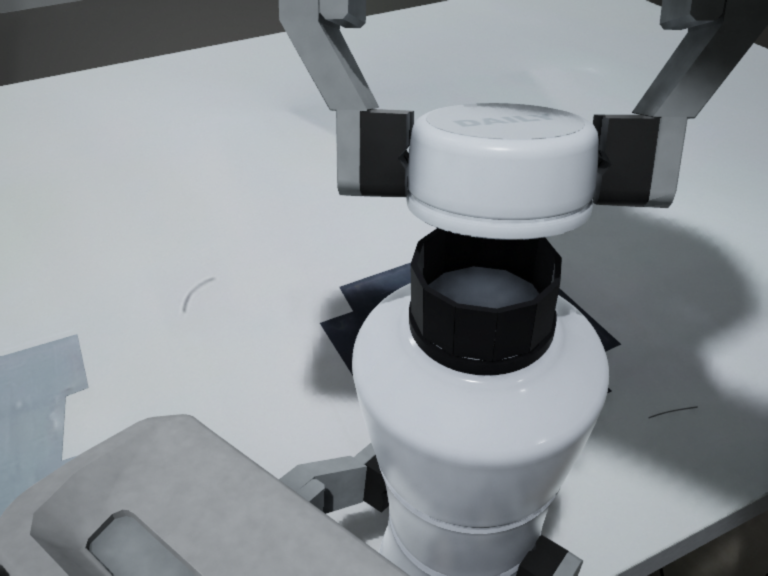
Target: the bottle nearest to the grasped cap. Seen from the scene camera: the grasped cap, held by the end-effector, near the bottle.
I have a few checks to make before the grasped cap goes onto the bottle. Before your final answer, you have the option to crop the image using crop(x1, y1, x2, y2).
crop(390, 90, 670, 370)
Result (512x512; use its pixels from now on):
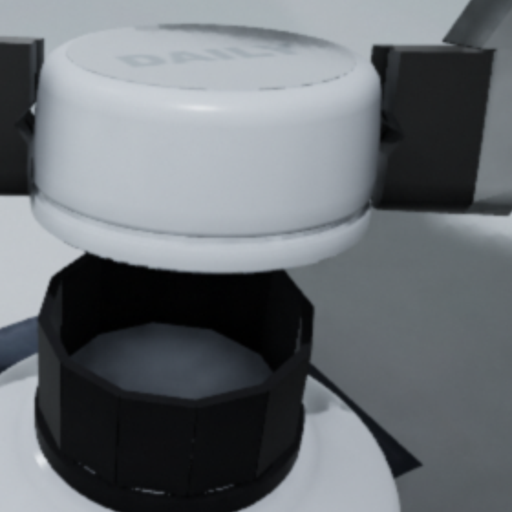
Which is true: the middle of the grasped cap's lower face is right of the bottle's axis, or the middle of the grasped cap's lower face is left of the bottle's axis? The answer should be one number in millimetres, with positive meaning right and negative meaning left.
1.3
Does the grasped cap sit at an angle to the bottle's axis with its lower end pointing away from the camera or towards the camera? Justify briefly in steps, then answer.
Lower end at (195, 210)
10 mm back along its center line: (202, 129)
If it were straight, that would be at (202, 138)
The difference has a component of 10.5 px away from the camera
At about 4.39 px/mm, that's 10.5 / 4.39 = 2.4 mm
Its rear end leans asin(2.4 / 10) = 14° that way, so its lower end points towards the camera
=> towards
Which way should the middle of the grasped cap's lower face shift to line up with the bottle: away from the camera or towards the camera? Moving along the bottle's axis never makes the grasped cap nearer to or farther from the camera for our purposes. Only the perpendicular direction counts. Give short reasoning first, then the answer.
Lower end at (195, 210), bottle at (175, 312)
Gap along the axis ≈ 12.4 mm
Pushed straight on, it lands at (188, 291)
Its miss has a component of 22.5 px away from the camera
Scale that way ≈ 4.87 px/mm
Offset = 22.5 / 4.87 = 4.6 mm
=> towards
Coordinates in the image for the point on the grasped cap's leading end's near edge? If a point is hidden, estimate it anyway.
(190, 274)
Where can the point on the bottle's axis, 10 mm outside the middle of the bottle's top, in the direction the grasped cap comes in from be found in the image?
(181, 247)
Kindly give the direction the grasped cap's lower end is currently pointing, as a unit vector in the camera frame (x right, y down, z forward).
[0.00, 0.89, 0.46]
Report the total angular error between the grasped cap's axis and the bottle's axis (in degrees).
14°
